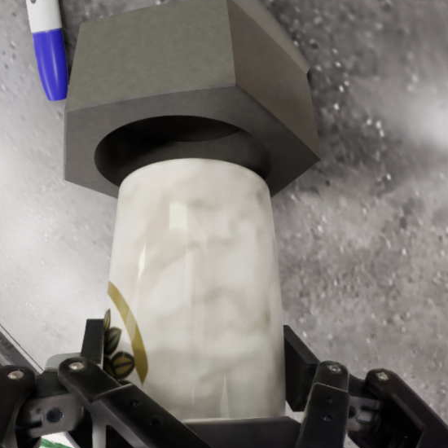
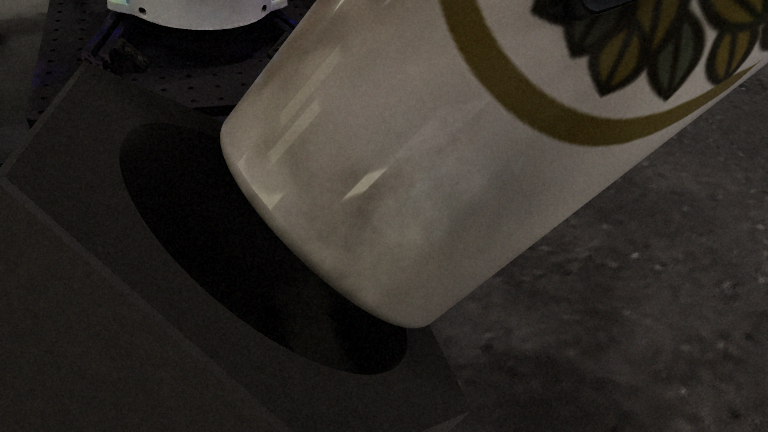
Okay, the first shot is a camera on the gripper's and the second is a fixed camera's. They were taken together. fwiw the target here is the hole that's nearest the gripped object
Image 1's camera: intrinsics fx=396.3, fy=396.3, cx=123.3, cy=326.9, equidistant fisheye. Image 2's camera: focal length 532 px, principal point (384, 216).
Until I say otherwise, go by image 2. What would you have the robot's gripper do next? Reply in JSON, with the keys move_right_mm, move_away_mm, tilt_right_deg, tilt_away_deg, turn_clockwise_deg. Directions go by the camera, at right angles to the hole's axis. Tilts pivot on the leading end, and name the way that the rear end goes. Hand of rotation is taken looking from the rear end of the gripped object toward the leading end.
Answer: {"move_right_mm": -6.0, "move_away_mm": -6.6, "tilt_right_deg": -3, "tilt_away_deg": -2, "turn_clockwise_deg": 0}
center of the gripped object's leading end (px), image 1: (194, 188)
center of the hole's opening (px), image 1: (182, 166)
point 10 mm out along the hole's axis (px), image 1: (182, 186)
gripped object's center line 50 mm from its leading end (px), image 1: (194, 300)
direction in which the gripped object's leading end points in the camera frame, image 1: [0.03, -1.00, 0.03]
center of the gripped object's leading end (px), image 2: (327, 225)
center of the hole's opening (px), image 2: (282, 237)
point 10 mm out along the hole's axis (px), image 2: (310, 205)
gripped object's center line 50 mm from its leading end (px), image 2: (482, 70)
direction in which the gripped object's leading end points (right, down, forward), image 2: [-0.70, 0.69, 0.18]
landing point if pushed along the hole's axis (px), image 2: (308, 246)
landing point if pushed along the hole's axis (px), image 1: (194, 174)
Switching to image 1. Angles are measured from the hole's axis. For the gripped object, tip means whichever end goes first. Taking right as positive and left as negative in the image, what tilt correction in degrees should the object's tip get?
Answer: 2°
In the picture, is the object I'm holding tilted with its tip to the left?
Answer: Yes
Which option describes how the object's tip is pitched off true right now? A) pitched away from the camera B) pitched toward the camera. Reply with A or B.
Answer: B
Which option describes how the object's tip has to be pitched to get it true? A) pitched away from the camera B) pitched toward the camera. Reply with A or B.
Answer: A
